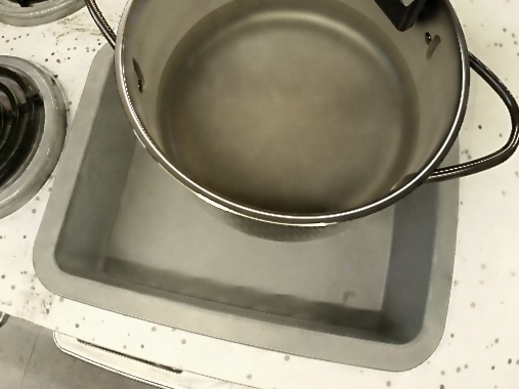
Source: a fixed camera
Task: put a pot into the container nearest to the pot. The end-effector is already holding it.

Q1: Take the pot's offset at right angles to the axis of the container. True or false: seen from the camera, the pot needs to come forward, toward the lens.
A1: True
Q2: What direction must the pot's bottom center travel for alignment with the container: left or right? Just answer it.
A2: Left
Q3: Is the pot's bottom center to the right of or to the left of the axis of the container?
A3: Right
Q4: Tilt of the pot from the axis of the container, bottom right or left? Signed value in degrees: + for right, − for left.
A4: 1
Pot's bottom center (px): (287, 114)
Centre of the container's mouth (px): (259, 178)
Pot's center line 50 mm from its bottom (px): (292, 52)
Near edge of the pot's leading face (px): (274, 228)
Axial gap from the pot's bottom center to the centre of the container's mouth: 70 mm
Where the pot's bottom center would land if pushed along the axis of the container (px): (279, 167)
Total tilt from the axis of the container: 1 degree
